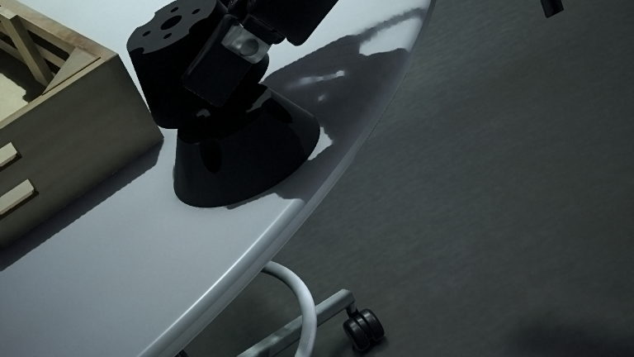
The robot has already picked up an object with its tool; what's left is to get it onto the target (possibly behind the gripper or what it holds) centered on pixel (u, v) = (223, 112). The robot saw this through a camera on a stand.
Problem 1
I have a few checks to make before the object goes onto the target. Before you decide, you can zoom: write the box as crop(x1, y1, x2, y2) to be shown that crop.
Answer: crop(100, 0, 320, 220)
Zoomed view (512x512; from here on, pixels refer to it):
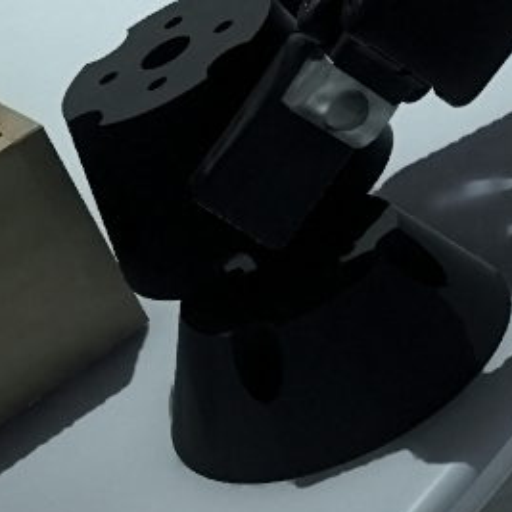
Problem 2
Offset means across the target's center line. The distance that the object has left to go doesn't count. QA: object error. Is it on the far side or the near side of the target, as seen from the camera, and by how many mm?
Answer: Far side, 25.8 mm
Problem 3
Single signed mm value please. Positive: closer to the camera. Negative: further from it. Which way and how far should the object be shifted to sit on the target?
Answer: 25.8
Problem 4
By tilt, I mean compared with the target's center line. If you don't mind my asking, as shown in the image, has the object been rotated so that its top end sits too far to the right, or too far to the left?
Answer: Its top end sits 4° too far to the left.
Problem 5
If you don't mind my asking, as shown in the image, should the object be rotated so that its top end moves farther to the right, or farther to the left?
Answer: Its top end should move 4° farther to the right.
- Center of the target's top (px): (288, 262)
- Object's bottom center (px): (257, 201)
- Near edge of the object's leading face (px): (287, 259)
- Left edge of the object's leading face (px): (125, 280)
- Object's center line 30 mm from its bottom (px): (184, 82)
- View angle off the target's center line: 64 degrees
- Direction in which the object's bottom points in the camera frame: [0.44, 0.75, 0.50]
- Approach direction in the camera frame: [0.38, 0.78, 0.50]
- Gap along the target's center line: 3.0 mm
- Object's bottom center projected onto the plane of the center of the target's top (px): (263, 213)
